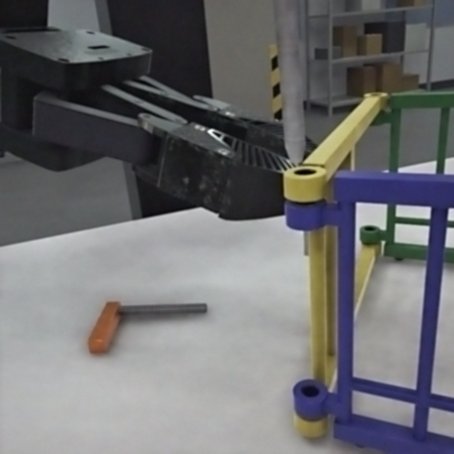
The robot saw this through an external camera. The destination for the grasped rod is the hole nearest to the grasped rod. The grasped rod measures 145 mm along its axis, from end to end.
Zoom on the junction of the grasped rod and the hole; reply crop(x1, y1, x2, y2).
crop(210, 50, 380, 220)
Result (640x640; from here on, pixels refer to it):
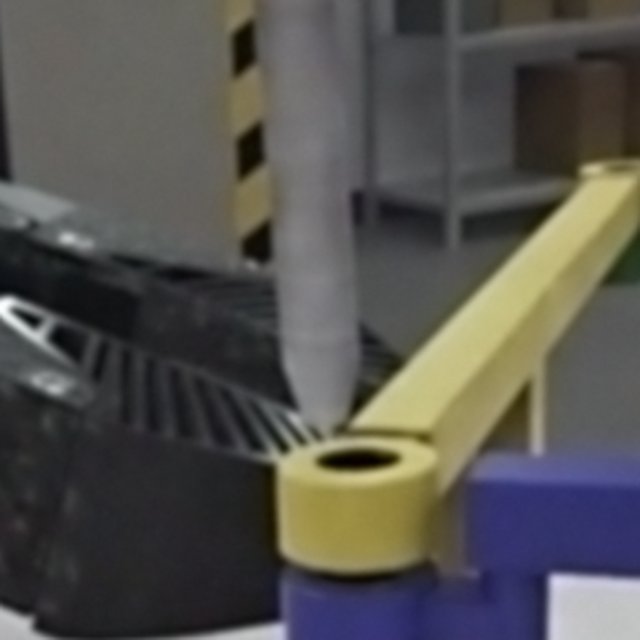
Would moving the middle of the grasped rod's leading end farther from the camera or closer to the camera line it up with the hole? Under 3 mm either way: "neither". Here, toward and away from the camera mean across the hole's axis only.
farther
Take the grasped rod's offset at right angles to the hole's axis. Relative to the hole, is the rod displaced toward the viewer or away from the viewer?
Toward the viewer
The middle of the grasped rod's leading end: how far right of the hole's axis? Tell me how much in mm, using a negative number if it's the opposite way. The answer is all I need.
-2.6
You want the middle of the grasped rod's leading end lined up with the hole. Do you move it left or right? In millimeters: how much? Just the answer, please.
right, 2.6 mm
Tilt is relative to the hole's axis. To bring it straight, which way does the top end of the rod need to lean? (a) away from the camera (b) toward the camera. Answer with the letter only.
a
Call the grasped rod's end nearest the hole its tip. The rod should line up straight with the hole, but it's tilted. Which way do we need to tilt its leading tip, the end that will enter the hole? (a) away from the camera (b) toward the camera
b
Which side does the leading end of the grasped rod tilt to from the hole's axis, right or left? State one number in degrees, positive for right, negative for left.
2
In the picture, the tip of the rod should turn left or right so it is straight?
left
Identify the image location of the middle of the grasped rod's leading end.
[326, 420]
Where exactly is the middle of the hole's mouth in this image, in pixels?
[358, 459]
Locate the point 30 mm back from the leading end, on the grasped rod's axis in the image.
[296, 33]
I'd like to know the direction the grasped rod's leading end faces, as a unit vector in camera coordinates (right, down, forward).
[0.14, 0.88, 0.45]
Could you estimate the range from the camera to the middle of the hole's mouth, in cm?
15.9 cm
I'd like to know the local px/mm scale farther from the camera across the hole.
3.3
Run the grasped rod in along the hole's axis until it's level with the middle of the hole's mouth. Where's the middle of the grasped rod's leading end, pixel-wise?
[328, 494]
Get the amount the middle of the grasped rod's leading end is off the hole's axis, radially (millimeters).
10.0 mm
